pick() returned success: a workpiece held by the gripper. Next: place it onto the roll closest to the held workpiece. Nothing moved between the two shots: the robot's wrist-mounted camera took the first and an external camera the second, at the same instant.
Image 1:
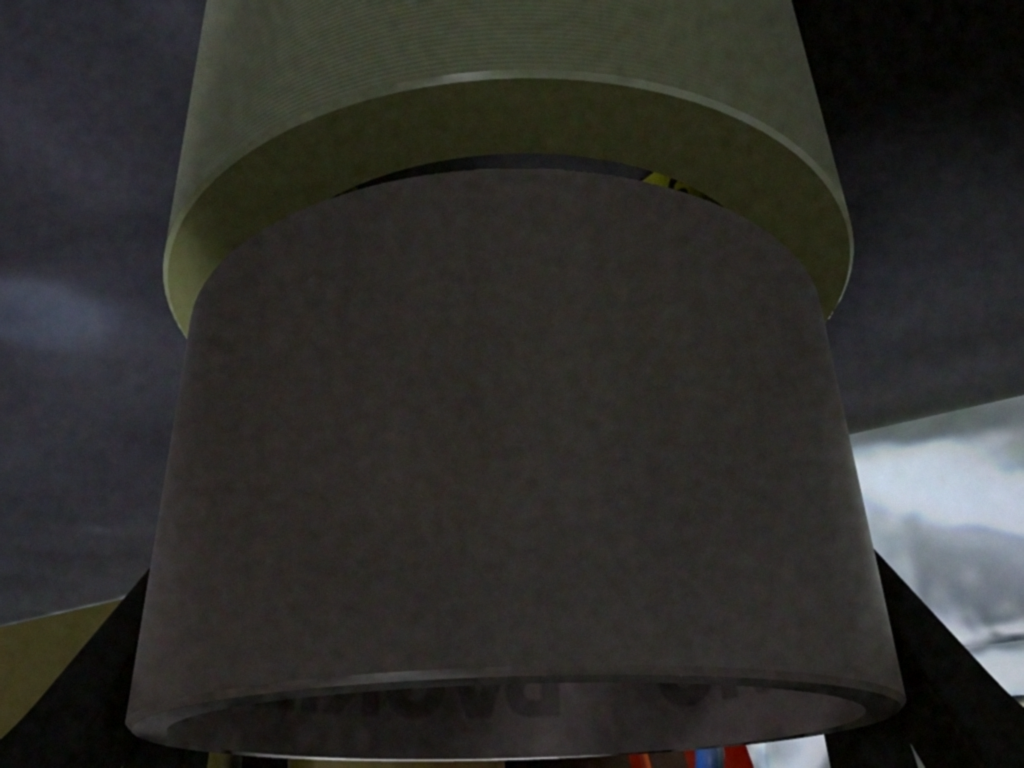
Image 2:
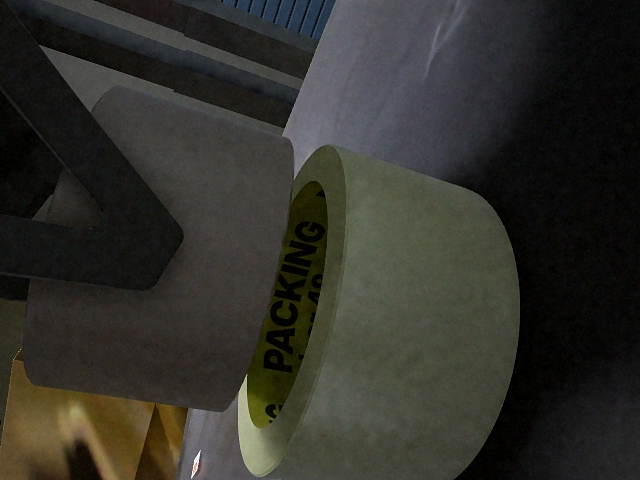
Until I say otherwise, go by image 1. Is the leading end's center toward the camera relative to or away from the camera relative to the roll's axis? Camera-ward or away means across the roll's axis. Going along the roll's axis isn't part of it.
Toward

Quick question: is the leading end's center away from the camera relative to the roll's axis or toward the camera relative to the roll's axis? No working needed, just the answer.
Toward

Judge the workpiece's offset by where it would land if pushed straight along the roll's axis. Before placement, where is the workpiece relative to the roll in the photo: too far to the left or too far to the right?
It's too far to the left.

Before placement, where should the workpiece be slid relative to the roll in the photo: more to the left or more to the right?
It should be slid more to the right.

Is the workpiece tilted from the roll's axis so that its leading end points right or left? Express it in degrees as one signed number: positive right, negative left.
1
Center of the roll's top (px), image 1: (511, 325)
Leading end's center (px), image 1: (507, 366)
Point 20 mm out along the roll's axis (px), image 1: (517, 446)
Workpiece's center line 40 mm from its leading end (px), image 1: (515, 661)
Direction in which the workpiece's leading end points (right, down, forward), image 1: [-0.03, -0.89, 0.45]
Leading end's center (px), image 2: (251, 270)
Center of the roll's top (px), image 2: (280, 298)
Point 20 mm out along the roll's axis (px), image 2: (217, 284)
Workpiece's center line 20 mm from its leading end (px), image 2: (187, 255)
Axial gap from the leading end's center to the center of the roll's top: 0.011 m
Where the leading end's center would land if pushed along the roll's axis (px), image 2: (284, 277)
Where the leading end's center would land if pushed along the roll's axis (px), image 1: (504, 301)
